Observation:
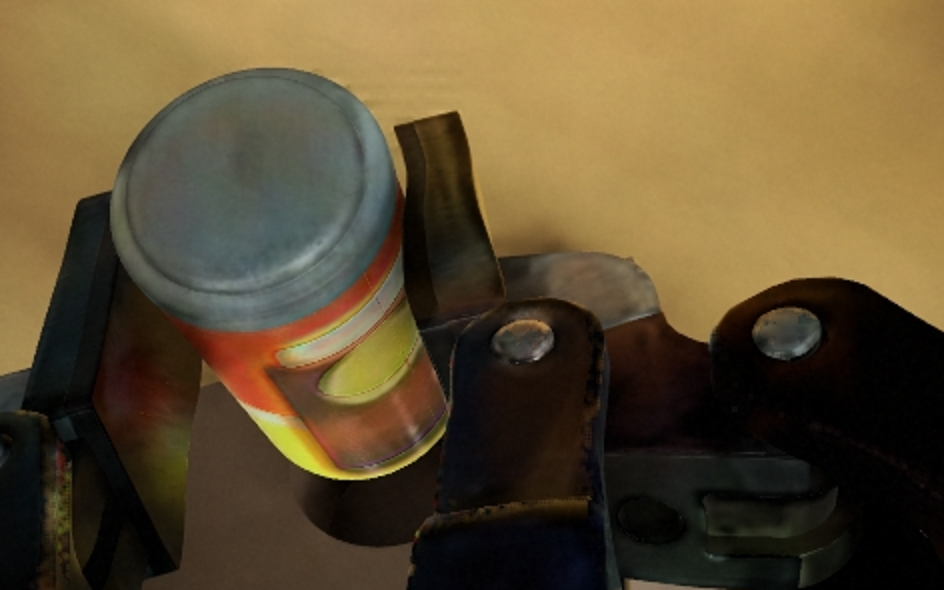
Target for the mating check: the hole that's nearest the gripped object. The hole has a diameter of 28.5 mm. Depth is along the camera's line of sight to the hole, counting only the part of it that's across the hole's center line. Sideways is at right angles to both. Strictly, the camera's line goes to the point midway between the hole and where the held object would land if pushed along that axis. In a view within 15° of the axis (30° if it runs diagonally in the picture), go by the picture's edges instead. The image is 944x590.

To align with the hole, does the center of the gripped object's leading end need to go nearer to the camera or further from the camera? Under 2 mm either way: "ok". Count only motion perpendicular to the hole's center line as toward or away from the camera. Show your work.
Leading end at (360, 382), hole at (390, 454)
Gap along the axis ≈ 17.3 mm
Pushed straight in, it lands at (390, 451)
Its miss has a component of 2.5 px further from the camera
Scale that way ≈ 6.08 px/mm
Offset = 2.5 / 6.08 = 0.4 mm
Answer: ok
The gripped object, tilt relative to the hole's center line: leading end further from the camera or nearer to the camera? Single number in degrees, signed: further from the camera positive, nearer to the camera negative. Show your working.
Leading end at (360, 382)
50 mm back along its center line: (243, 180)
If it were straight, that would be at (238, 96)
The difference has a component of 71.0 px nearer to the camera
At about 7.27 px/mm, that's 71.0 / 7.27 = 9.8 mm
Its tail end leans asin(9.8 / 50) = 11° that way, so its leading end points further from the camera
Answer: 11
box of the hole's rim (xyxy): [289, 369, 492, 546]
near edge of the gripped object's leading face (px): (401, 472)
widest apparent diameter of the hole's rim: 208 px
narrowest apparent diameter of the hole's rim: 171 px
